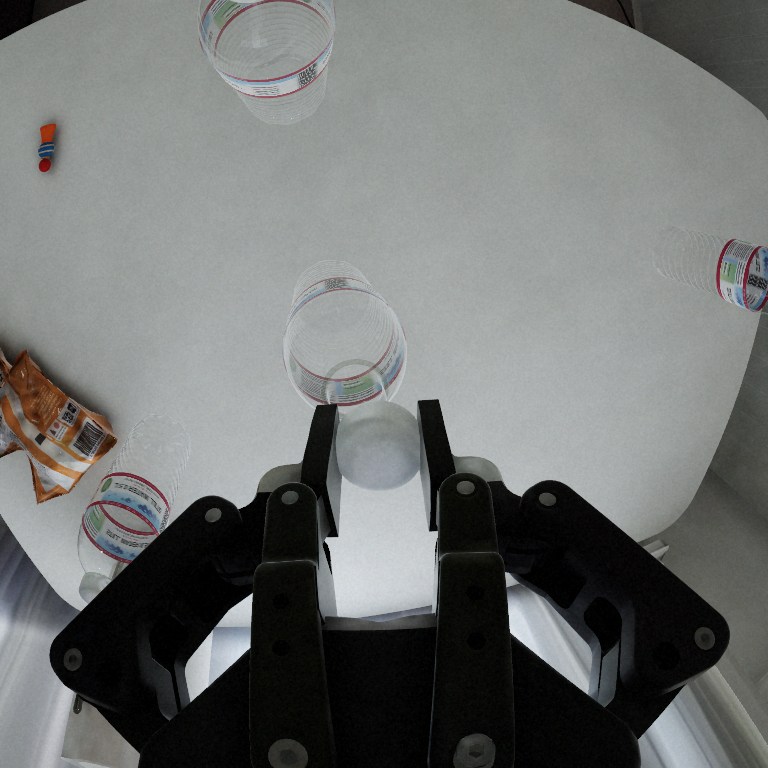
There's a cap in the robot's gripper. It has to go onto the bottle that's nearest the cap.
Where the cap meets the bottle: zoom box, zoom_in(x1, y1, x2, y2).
zoom_in(290, 360, 430, 500)
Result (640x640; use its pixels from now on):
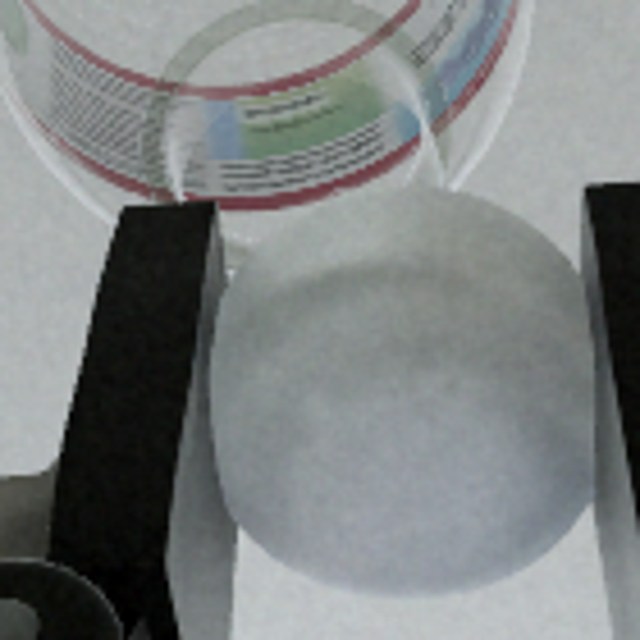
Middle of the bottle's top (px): [312, 198]
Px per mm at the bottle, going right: 11.9
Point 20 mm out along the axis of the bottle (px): [347, 326]
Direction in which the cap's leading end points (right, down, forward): [-0.01, -0.36, 0.93]
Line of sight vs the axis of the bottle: 29 degrees
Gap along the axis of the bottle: 0.025 m
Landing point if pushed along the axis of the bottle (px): [353, 195]

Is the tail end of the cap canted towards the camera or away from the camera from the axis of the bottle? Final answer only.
Towards

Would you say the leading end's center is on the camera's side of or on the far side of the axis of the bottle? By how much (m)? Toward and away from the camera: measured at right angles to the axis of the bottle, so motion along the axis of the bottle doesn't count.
Far side, 0.001 m

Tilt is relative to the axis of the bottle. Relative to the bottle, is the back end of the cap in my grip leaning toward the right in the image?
No
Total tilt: 11 degrees
